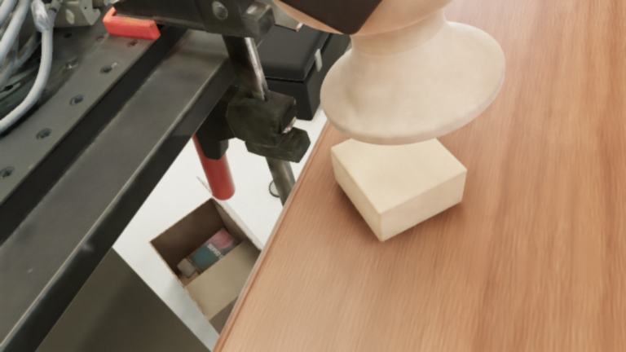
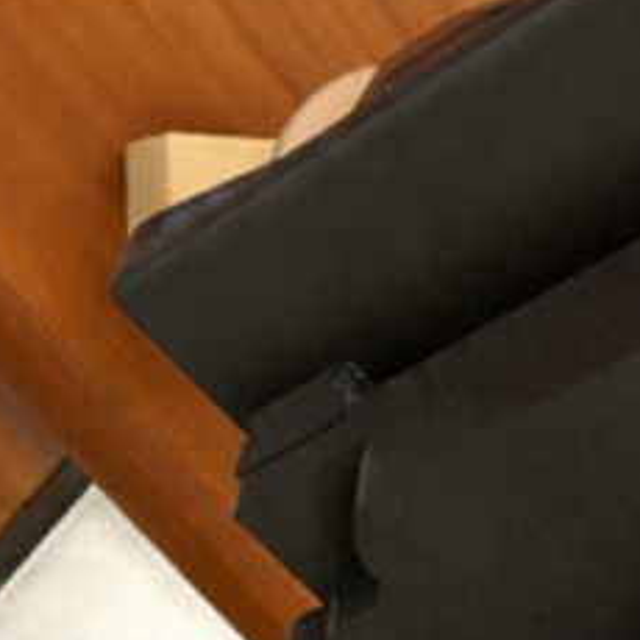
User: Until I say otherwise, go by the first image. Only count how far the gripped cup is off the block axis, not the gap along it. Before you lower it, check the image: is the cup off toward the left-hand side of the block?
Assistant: No
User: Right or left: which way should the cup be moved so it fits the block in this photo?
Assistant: left
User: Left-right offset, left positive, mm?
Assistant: -3.3 mm
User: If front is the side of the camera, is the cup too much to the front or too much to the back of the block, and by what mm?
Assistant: Too much to the front, 4.1 mm.
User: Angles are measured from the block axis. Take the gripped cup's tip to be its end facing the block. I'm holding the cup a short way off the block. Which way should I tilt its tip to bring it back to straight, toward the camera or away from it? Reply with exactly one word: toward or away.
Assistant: away
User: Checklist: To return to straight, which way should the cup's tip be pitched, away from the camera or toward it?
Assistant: The tip should be pitched 2° away from the camera.
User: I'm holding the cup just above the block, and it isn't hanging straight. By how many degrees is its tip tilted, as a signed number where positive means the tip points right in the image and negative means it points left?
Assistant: 11°
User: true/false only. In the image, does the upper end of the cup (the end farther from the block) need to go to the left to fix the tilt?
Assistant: false
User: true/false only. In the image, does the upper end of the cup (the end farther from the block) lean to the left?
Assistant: true
